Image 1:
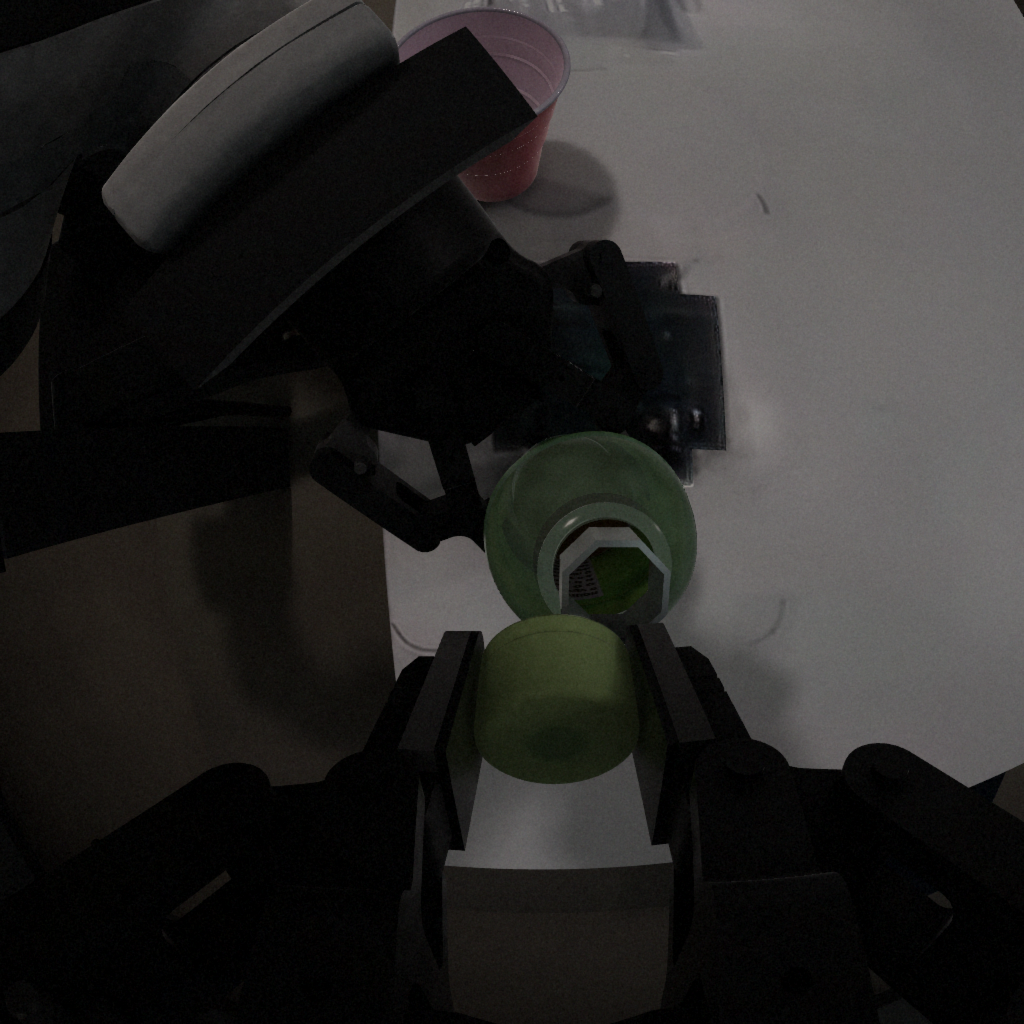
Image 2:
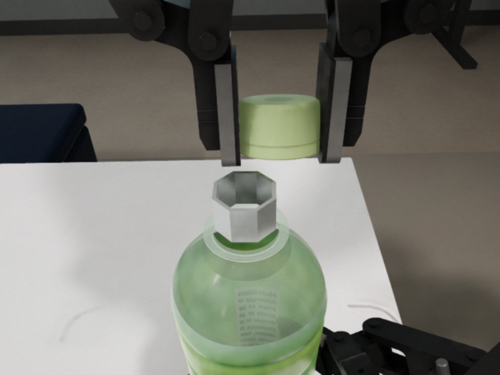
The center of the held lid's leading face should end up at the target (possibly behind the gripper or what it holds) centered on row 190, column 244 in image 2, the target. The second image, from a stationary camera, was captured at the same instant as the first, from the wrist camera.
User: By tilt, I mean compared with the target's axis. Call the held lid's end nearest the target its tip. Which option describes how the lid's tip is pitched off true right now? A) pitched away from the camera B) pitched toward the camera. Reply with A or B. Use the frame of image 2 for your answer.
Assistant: B
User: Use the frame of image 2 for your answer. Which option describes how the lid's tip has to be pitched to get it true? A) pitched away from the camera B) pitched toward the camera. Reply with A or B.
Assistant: A
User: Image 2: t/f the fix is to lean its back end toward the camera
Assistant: true
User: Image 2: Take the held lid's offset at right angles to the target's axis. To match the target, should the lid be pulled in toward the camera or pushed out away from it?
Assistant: Pulled in
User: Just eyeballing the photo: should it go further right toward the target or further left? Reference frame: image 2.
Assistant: It should go further left.
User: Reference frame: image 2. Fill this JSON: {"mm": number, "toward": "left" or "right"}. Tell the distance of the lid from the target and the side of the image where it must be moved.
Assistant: {"mm": 12.4, "toward": "left"}
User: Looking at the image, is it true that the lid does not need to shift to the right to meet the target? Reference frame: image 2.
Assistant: Yes
